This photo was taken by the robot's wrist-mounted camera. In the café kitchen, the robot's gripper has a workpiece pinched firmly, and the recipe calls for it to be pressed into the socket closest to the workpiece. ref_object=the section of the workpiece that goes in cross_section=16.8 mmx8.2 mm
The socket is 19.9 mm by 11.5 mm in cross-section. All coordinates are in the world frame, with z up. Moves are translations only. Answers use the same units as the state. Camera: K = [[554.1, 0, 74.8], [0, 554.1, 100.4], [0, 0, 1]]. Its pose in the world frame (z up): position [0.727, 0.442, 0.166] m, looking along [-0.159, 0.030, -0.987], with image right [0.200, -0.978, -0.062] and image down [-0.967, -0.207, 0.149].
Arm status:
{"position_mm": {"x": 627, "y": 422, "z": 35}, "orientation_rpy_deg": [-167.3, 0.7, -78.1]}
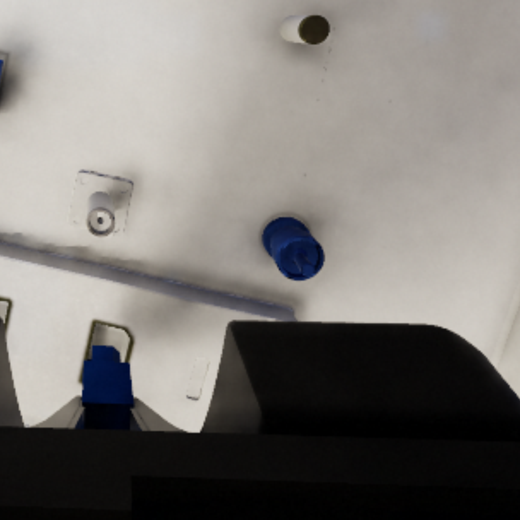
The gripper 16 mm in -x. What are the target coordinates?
{"x": 611, "y": 422, "z": 35}
